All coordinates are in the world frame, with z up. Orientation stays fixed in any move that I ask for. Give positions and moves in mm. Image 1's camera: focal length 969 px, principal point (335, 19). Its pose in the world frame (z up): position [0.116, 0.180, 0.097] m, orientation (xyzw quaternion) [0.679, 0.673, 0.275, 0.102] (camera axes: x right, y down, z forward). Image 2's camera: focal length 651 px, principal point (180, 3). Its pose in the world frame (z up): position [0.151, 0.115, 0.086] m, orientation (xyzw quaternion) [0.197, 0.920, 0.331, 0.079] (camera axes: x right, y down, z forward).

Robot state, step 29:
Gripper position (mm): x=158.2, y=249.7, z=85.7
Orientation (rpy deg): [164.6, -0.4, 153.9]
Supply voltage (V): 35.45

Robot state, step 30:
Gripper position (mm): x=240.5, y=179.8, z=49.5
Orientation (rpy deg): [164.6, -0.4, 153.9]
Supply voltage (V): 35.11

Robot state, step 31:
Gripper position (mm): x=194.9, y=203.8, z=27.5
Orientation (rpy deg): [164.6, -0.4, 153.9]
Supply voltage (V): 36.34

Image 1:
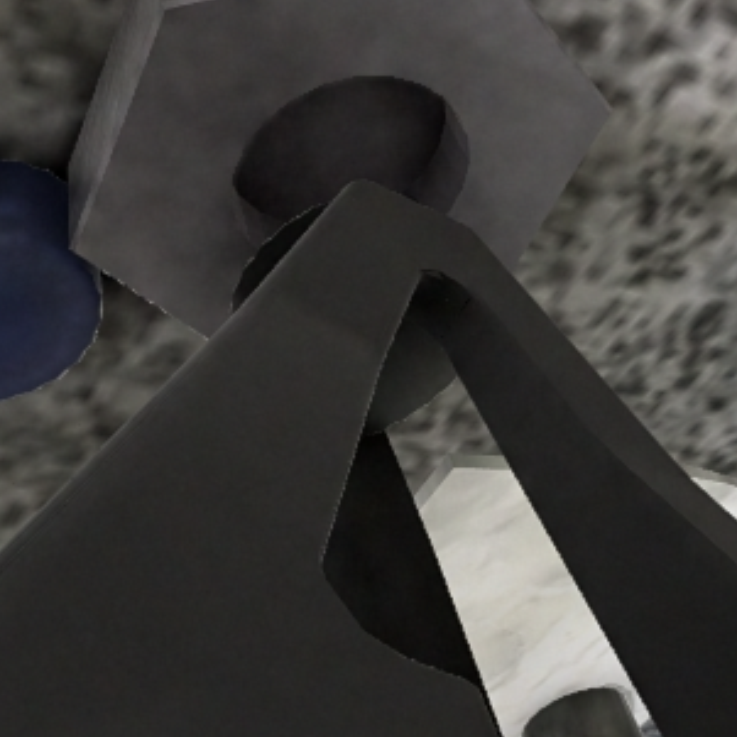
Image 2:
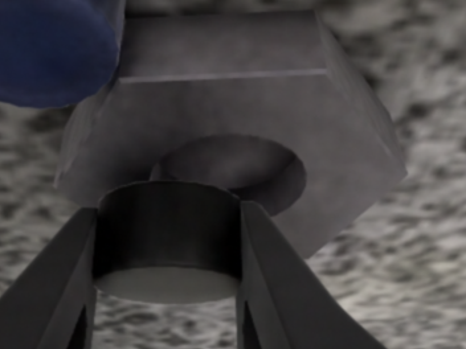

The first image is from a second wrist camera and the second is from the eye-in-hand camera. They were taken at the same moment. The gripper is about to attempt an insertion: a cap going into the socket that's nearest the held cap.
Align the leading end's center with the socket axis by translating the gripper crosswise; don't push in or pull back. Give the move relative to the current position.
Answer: x=-9.4, y=2.6, z=0.0
